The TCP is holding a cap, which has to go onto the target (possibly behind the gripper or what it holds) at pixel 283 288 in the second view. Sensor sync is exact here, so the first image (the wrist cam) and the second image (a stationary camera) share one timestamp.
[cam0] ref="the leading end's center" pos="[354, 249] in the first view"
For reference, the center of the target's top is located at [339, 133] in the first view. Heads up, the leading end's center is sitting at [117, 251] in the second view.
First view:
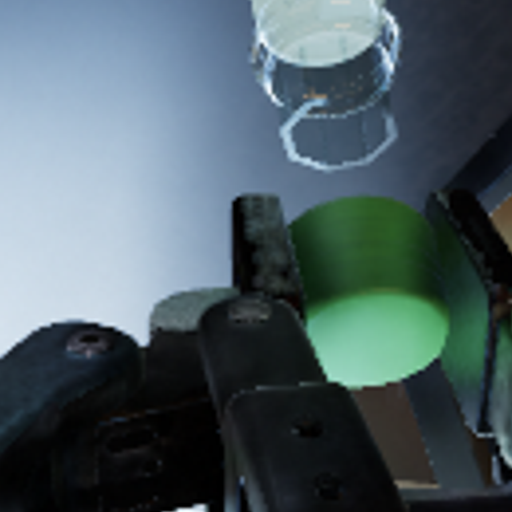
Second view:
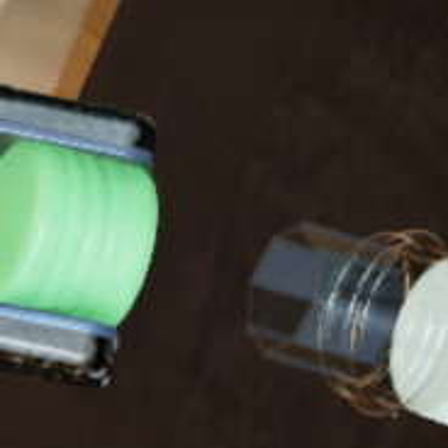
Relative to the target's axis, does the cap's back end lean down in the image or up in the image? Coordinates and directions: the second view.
Down

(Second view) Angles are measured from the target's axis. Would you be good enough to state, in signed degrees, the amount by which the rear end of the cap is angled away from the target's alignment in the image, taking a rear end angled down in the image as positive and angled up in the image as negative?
+2°

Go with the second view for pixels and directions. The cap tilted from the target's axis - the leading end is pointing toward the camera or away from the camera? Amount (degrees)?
Toward, 6°

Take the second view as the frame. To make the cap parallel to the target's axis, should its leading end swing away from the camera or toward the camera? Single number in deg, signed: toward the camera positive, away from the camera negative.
-6

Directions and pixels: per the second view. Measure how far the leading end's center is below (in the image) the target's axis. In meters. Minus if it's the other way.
+0.0017

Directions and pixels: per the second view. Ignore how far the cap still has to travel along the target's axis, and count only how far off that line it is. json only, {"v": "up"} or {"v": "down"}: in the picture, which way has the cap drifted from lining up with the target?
{"v": "down"}

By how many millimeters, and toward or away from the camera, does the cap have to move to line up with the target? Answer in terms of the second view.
2.9 mm toward the camera.

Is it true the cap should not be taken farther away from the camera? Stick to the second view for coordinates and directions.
Yes

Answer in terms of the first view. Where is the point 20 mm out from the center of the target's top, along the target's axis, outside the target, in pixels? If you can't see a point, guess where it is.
[354, 229]

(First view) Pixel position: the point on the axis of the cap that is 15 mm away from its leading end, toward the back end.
[366, 327]

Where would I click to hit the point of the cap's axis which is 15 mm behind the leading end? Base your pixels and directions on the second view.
[20, 225]

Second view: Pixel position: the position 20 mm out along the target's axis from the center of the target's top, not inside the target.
[166, 253]

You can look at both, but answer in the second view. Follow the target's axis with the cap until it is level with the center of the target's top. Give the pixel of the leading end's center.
[270, 296]

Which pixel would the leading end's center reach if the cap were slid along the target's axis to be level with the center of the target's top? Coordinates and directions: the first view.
[334, 121]

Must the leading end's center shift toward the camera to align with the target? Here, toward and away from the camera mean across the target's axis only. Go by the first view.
No

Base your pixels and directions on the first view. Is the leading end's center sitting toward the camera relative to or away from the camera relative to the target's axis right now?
Toward
